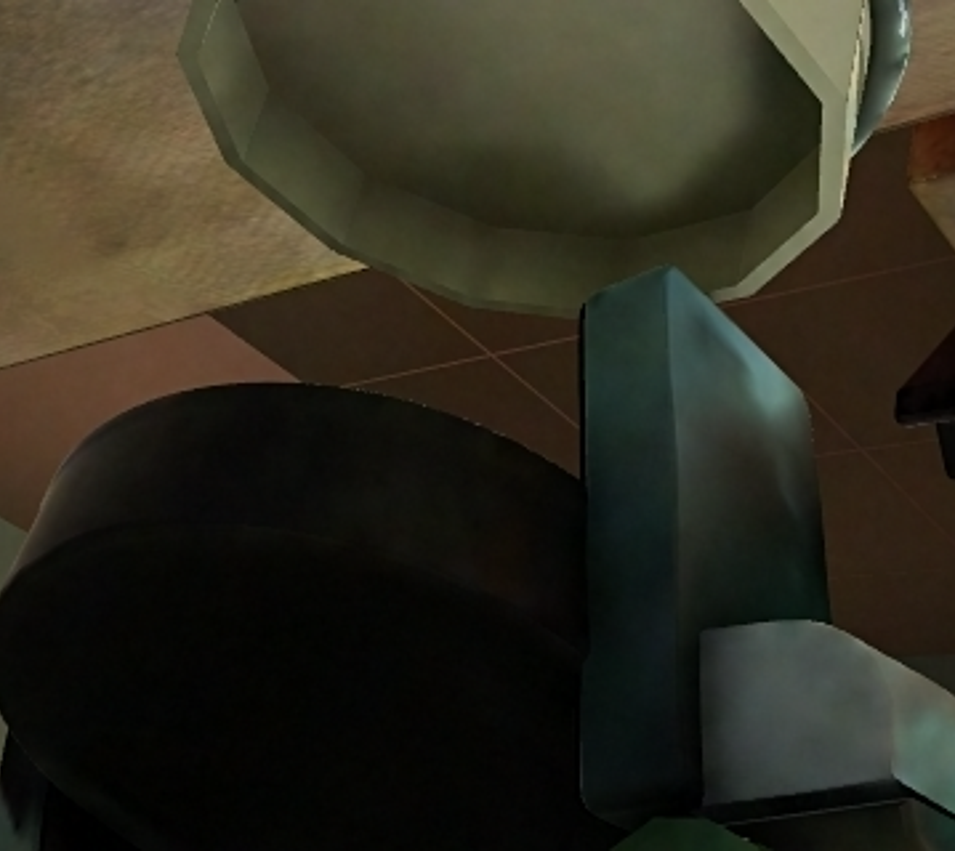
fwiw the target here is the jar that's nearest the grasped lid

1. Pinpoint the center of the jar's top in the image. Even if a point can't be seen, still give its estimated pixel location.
(501, 136)
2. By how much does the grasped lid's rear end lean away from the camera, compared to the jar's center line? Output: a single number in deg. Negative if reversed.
-16.0
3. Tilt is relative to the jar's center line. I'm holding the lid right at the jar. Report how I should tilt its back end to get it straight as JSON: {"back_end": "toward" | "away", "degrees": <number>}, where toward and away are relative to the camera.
{"back_end": "away", "degrees": 16.0}
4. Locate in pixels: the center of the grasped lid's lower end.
(362, 624)
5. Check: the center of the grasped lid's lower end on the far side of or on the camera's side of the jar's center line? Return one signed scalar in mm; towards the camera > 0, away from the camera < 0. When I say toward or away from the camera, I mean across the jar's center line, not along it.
-28.8
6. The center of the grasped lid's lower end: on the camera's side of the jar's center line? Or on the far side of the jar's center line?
Far side
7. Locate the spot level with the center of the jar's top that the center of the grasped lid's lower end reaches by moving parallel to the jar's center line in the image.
(442, 344)
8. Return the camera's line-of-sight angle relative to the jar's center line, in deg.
53.5
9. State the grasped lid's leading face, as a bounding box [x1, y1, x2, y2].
[42, 380, 700, 810]
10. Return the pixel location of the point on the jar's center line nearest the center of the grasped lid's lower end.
(406, 469)
